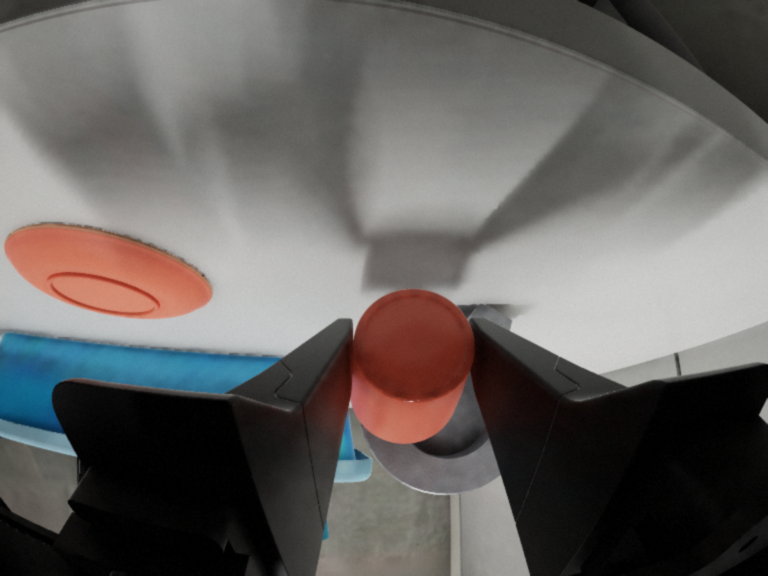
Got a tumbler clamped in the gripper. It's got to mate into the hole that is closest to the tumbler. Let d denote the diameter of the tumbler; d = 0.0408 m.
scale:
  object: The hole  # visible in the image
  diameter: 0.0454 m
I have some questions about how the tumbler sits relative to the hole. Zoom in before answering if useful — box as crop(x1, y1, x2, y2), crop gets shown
crop(230, 240, 530, 540)
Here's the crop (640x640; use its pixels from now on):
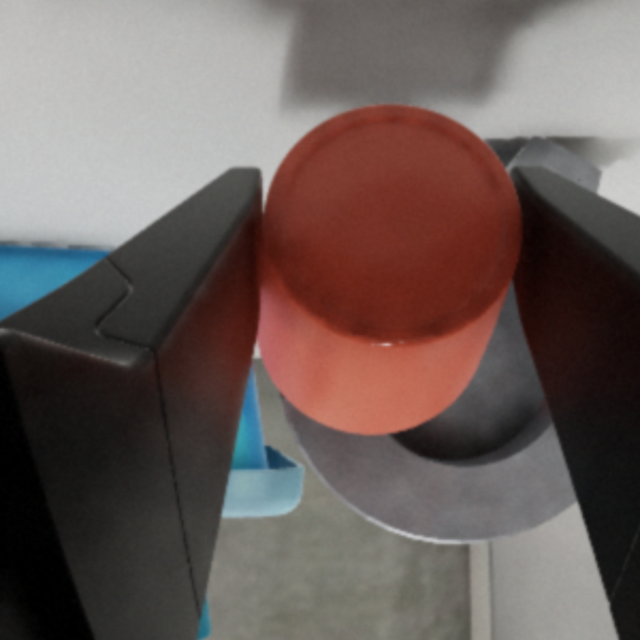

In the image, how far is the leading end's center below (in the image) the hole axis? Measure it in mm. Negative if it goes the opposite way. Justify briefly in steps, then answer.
Leading end at [371, 320], hole at [468, 357]
Gap along the axis ≈ 23.5 mm
Pushed straight in, it lands at [362, 330]
Its miss has a component of 29.3 px toward the top of the picture
Scale that way ≈ 4.83 px/mm
Offset = 29.3 / 4.83 = 6.1 mm
So: -6.1

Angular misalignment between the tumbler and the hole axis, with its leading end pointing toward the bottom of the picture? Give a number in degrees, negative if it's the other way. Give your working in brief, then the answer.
Leading end at [371, 320]
50 mm back along its center line: [392, 226]
If it were straight, that would be at [406, 283]
The difference has a component of 57.5 px toward the top of the picture
At about 8.26 px/mm, that's 57.5 / 8.26 = 7.0 mm
Its tail end leans asin(7.0 / 50) = 8° that way, so its leading end points toward the bottom of the picture
So: 8

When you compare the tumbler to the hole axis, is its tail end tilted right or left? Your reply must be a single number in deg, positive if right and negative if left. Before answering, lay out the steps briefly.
Leading end at [371, 320]
50 mm back along its center line: [392, 226]
If it were straight, that would be at [406, 283]
The difference has a component of 12.2 px left
At about 8.36 px/mm, that's 12.2 / 8.36 = 1.5 mm
Its tail end leans asin(1.5 / 50) = 2° that way, so its leading end points right
So: -2
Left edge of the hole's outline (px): [358, 359]
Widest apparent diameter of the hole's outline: 217 px
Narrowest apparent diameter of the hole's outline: 214 px
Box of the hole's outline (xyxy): [358, 249, 573, 466]
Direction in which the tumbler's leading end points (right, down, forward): [0.00, 0.47, 0.88]
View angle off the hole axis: 12°
